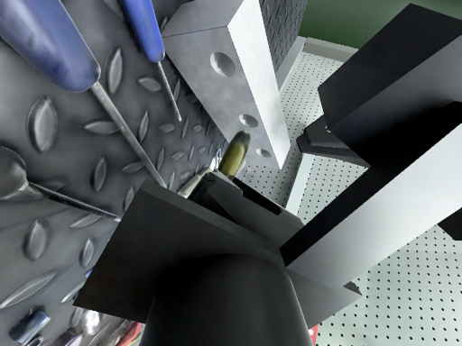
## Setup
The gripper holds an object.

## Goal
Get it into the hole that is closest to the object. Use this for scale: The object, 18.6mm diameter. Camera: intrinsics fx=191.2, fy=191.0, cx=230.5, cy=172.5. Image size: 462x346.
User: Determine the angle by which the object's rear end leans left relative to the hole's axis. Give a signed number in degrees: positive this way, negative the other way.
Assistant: 0

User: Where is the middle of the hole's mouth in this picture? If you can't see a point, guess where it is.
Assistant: (248, 121)

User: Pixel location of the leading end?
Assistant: (245, 133)

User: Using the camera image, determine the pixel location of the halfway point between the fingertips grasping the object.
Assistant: (221, 179)

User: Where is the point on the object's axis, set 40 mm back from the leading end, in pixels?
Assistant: (227, 169)

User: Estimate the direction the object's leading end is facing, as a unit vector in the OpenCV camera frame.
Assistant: [0.41, -0.87, 0.29]

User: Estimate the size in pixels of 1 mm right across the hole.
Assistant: 1.1

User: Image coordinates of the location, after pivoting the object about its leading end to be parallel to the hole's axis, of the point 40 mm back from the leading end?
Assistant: (227, 169)

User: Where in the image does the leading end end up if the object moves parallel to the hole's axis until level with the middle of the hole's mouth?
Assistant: (249, 125)

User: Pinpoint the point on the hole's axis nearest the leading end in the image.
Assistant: (244, 129)

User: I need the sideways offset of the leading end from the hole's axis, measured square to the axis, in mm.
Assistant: 6 mm
